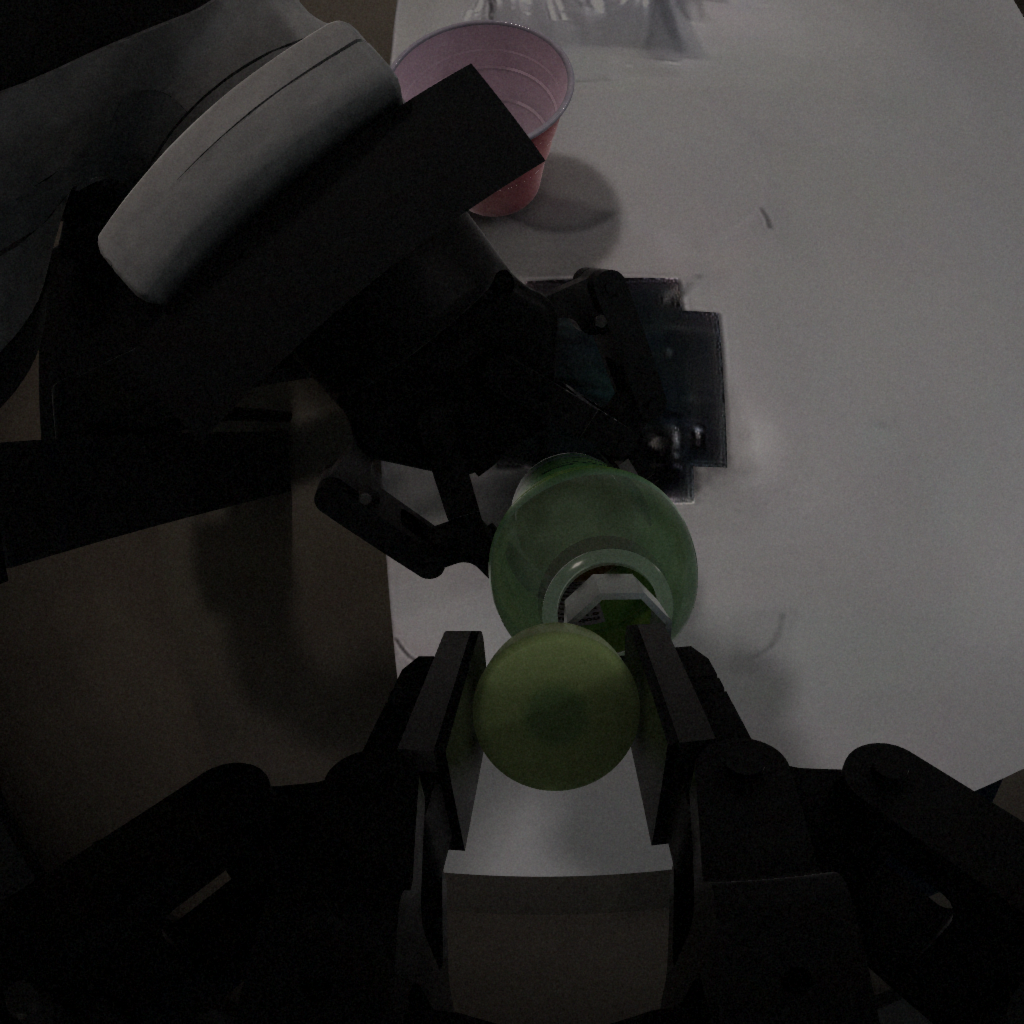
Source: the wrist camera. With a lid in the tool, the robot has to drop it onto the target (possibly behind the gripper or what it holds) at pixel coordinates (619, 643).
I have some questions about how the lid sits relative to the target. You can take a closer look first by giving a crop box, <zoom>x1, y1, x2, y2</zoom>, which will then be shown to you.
<zoom>300, 430, 720, 850</zoom>
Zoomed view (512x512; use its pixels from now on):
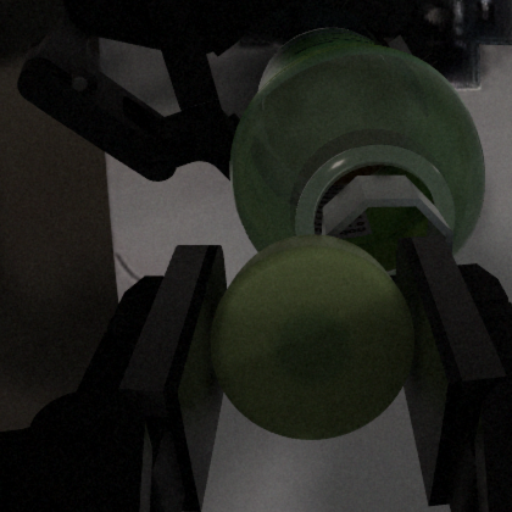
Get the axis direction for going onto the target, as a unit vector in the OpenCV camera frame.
[0.06, -0.15, 0.99]
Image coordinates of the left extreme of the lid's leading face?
(225, 336)
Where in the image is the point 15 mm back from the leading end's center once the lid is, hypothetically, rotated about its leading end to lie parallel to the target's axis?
(313, 371)
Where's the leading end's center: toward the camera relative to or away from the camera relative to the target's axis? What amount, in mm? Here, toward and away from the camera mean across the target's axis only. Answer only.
away, 4.8 mm
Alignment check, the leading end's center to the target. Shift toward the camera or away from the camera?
toward
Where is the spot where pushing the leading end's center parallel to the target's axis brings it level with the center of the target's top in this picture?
(311, 299)
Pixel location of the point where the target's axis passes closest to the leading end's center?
(396, 279)
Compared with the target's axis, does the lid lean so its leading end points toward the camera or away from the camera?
away
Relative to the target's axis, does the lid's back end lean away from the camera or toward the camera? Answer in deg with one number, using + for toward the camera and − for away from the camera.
+17
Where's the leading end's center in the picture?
(311, 321)
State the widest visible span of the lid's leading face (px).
177 px
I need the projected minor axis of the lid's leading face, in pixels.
168 px
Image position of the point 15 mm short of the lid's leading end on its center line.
(312, 343)
